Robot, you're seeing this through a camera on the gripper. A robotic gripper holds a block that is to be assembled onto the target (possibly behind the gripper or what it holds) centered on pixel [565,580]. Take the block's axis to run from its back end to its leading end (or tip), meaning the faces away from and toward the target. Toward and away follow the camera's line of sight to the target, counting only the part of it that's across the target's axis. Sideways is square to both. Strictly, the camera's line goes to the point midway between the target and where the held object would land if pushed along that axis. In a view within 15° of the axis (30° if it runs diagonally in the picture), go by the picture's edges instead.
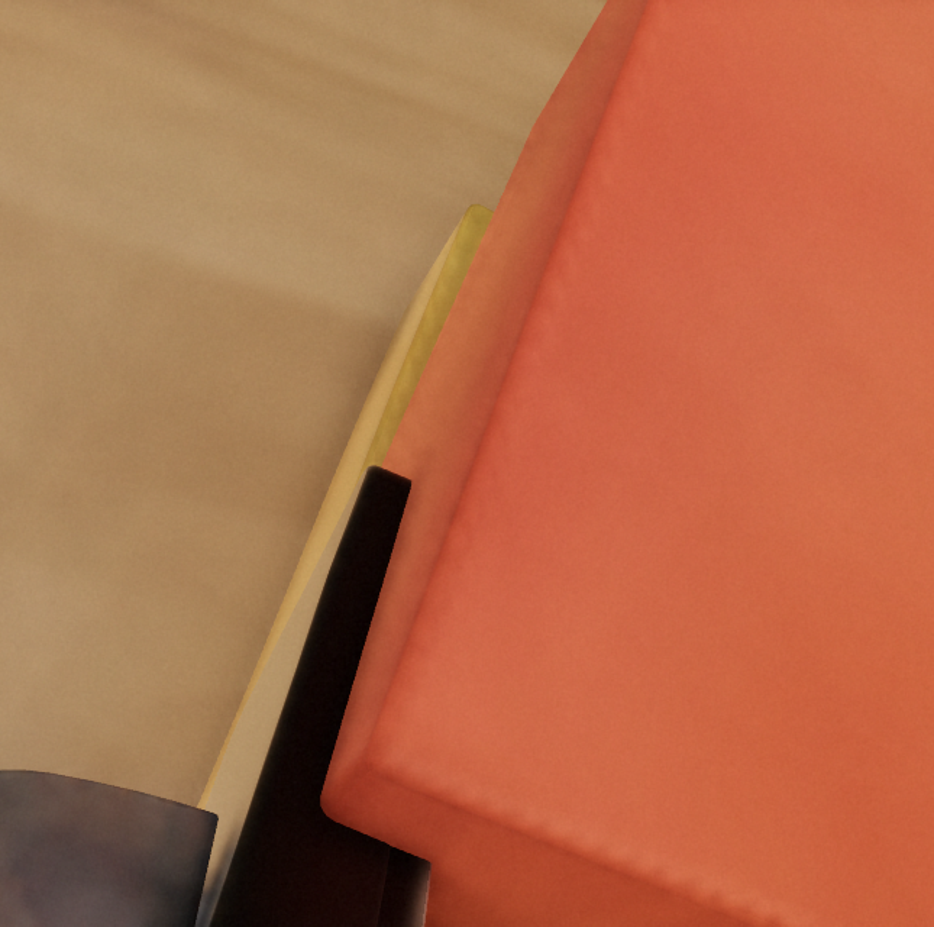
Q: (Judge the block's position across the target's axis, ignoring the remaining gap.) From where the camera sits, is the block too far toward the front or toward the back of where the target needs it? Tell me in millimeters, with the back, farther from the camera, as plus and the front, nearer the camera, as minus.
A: -3 mm
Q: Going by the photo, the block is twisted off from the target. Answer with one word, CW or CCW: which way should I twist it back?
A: CCW
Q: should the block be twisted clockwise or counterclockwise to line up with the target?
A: counterclockwise
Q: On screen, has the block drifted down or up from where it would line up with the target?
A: Down
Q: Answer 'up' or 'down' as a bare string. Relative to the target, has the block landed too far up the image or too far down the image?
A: down
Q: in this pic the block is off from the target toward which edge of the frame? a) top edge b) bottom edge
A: b
